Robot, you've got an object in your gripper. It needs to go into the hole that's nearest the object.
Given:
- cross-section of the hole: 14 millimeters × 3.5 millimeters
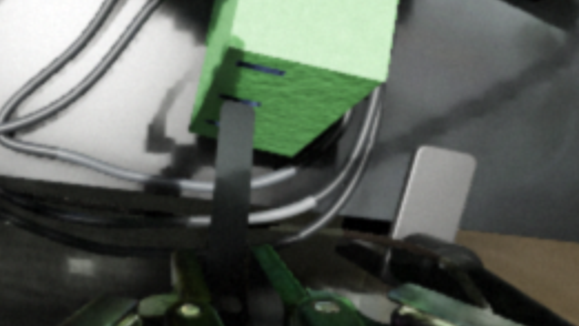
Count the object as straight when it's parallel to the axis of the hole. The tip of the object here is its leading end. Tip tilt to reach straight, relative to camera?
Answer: 8° toward the camera.

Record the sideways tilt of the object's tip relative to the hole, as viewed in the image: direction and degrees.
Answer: Left, 5°

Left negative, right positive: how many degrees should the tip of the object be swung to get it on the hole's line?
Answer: 5°
